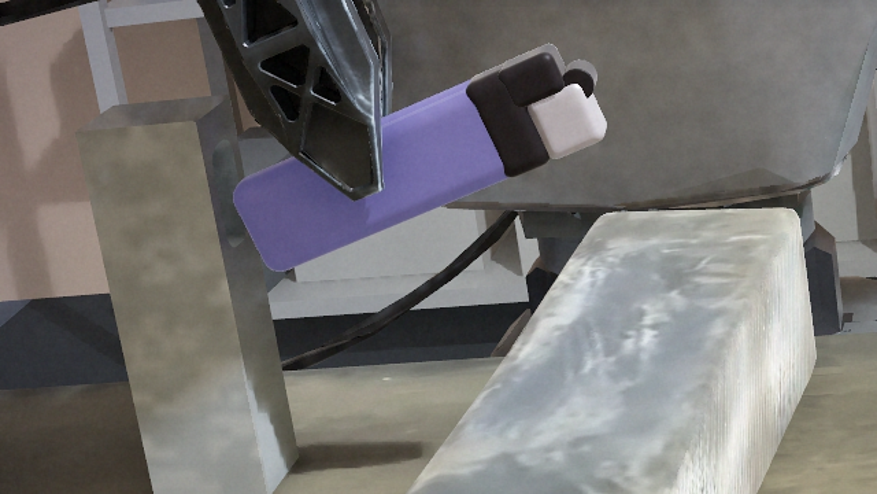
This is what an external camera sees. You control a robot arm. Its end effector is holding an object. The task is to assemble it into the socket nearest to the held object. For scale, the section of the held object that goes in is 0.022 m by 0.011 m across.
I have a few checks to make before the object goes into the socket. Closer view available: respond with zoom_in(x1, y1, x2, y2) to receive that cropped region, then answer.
zoom_in(110, 0, 590, 480)
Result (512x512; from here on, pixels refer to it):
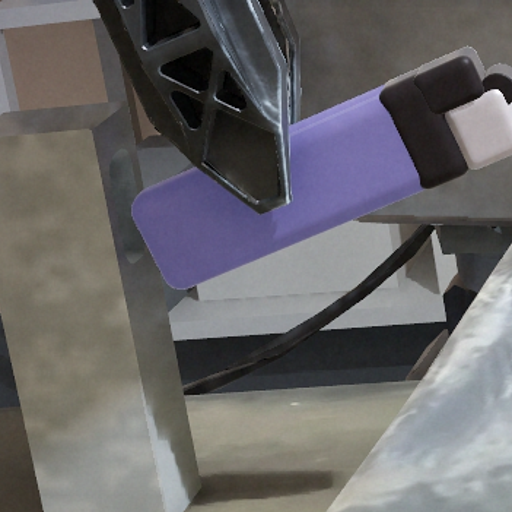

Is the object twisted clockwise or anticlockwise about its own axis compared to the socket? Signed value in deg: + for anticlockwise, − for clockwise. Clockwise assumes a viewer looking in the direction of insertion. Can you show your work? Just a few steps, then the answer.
Across its leading end, its midline runs from (128, 202) to (173, 287)
Matched to the socket, that would run from (129, 201) to (172, 288)
So it's rolled about 1° anticlockwise
So: 1

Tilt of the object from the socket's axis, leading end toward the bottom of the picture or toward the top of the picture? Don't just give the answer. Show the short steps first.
Leading end at (151, 245)
50 mm back along its center line: (367, 153)
If it were straight, that would be at (384, 227)
The difference has a component of 75.6 px toward the top of the picture
At about 5.03 px/mm, that's 75.6 / 5.03 = 15.0 mm
Its rear end leans asin(15.0 / 50) = 17° that way, so its leading end points toward the bottom of the picture
So: down

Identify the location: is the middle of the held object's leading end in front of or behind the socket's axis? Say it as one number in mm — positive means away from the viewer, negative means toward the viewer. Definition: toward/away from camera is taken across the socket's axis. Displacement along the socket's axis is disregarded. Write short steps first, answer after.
Leading end at (151, 245), socket at (128, 206)
Gap along the axis ≈ 6.6 mm
Pushed straight in, it lands at (121, 247)
Its miss has a component of 9.6 px toward the viewer
Scale that way ≈ 1.85 px/mm
Offset = 9.6 / 1.85 = 5.2 mm
So: -5.2

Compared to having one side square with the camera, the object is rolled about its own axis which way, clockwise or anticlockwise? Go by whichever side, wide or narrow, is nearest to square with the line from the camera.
anticlockwise
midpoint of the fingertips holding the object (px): (285, 205)
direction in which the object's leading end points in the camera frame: [-0.89, 0.36, 0.28]
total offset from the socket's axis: 9.9 mm
